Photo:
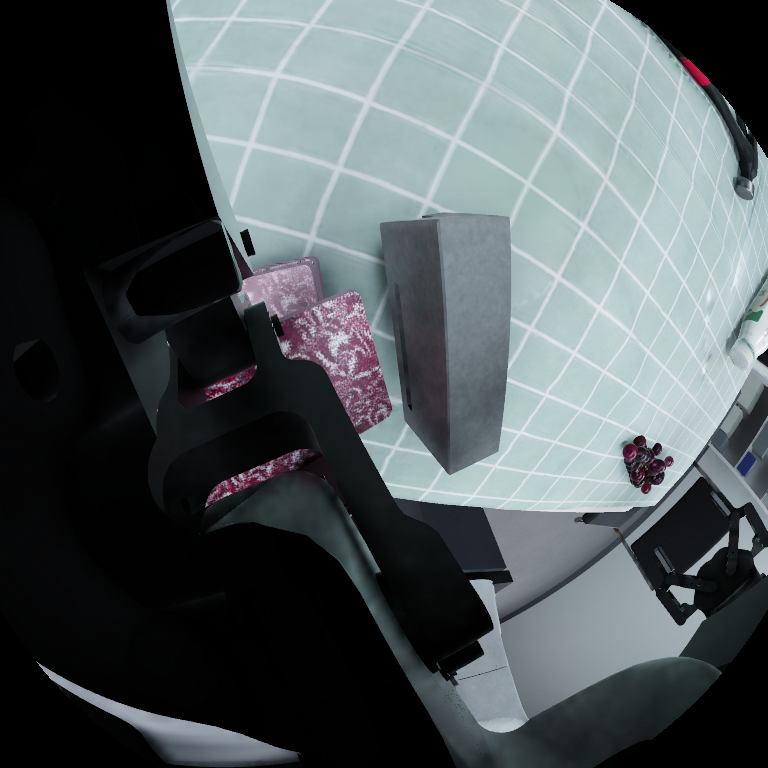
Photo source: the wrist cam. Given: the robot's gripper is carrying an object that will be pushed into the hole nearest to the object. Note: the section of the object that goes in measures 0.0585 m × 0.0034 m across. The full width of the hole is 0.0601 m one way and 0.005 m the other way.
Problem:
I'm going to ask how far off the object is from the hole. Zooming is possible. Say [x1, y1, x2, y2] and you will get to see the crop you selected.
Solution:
[270, 180, 560, 470]
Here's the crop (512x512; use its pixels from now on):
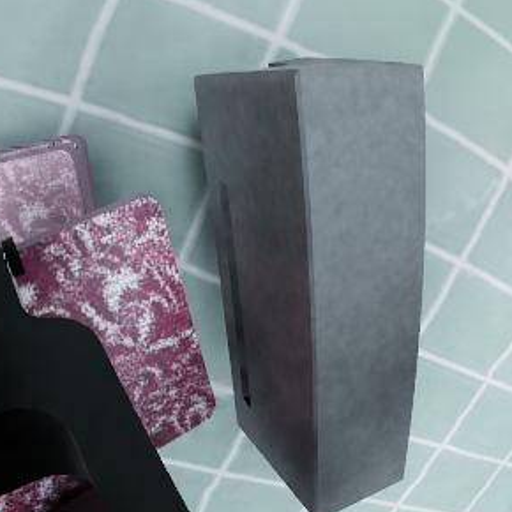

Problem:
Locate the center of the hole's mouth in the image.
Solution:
(236,303)

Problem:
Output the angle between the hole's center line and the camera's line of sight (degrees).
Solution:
70°

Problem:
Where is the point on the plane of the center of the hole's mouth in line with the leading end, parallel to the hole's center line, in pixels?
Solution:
(236,294)

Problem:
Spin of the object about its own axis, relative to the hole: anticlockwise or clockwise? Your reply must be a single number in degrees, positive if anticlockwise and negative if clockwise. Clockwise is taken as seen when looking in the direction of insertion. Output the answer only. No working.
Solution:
4

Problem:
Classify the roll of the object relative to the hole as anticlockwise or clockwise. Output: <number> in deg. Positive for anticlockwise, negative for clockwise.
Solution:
4

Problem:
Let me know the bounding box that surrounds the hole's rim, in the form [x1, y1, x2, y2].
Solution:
[219, 179, 250, 408]

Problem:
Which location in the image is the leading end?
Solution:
(188,308)

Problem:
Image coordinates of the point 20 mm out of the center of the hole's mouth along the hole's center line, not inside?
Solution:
(157,326)

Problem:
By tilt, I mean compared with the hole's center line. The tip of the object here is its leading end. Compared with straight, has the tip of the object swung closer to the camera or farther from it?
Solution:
farther

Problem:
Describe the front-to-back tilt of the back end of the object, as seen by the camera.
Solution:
Leaning toward the camera

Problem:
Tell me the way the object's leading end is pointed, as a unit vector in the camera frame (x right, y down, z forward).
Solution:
[0.78, -0.46, 0.42]

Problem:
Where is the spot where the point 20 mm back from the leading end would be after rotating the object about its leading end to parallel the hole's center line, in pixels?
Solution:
(105,333)

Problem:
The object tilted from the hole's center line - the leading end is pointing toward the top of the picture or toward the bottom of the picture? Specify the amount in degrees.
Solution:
up, 11°

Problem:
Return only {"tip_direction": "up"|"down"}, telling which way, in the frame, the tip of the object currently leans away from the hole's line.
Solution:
{"tip_direction": "up"}

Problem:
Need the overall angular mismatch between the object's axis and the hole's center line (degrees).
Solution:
16°
